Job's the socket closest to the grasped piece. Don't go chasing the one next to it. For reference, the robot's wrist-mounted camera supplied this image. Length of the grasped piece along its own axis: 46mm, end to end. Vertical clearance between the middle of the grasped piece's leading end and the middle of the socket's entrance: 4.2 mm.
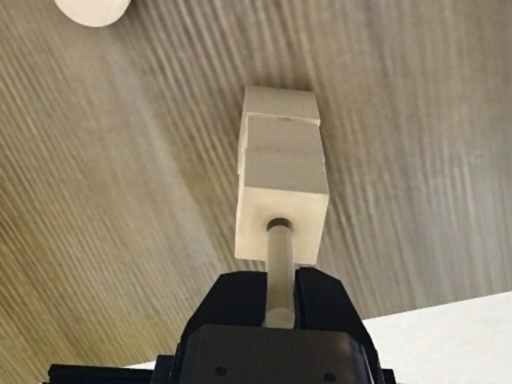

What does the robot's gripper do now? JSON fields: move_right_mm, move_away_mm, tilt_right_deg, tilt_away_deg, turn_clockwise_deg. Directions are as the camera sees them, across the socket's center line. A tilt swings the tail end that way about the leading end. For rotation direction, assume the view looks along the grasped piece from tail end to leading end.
{"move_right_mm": 0.3, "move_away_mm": 0.3, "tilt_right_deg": 1, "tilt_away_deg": 9, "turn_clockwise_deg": 0}

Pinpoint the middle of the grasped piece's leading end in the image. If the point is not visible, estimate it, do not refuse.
x=279, y=236

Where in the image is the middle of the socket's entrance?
x=280, y=229

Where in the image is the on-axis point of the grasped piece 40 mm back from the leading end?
x=280, y=306

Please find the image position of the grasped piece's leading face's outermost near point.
x=279, y=224

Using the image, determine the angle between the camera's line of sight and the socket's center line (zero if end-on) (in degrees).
37 deg

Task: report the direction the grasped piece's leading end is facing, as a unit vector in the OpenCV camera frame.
[0.03, -0.42, 0.91]

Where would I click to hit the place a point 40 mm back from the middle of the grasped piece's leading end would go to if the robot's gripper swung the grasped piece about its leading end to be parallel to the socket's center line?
x=284, y=323

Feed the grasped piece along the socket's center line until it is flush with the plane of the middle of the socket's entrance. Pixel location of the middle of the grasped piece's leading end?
x=279, y=228

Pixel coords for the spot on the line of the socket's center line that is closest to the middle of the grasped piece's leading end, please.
x=280, y=236
